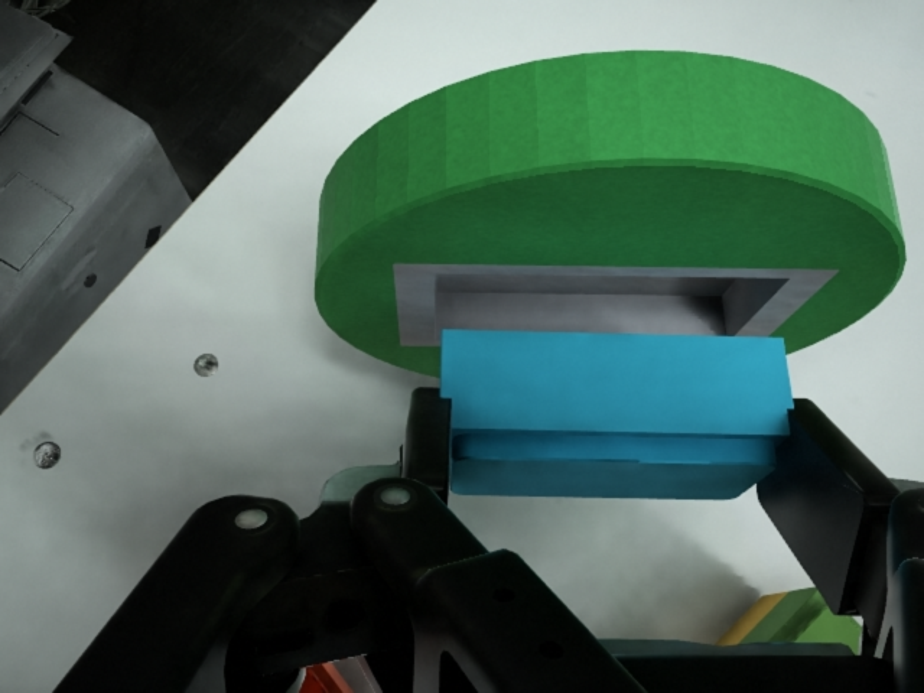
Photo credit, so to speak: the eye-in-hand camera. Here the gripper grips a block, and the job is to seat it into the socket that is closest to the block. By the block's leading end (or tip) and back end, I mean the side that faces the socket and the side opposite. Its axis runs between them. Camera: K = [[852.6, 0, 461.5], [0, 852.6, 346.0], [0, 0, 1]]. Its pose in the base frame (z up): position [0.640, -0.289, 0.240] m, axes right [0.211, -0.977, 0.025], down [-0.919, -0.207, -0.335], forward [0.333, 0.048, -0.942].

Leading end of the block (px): [598, 365]
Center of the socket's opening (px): [596, 311]
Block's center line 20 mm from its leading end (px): [603, 461]
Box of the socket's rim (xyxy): [434, 273, 790, 343]
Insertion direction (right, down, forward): [0.00, -0.94, 0.34]
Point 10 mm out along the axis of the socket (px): [598, 356]
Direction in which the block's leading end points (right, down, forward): [0.01, -0.91, 0.41]
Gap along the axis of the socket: 14.3 mm
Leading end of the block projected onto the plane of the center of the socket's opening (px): [594, 300]
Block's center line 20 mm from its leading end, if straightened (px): [603, 463]

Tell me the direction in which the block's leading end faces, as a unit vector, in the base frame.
[0.98, 0.20, -0.08]

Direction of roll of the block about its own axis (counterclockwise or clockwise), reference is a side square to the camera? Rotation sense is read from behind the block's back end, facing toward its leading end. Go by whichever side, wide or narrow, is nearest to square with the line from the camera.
Clockwise

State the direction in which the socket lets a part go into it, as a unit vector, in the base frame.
[0.98, 0.21, 0.00]

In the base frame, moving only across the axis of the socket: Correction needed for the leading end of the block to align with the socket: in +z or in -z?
-z

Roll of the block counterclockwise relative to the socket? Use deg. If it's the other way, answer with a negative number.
0

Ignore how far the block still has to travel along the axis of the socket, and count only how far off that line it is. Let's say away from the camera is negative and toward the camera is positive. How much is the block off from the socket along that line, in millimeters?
+6.6 mm

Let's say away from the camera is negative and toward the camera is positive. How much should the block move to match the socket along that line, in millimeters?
-6.6 mm

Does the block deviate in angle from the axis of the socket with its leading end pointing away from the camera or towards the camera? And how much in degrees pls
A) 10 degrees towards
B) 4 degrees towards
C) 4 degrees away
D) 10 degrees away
C
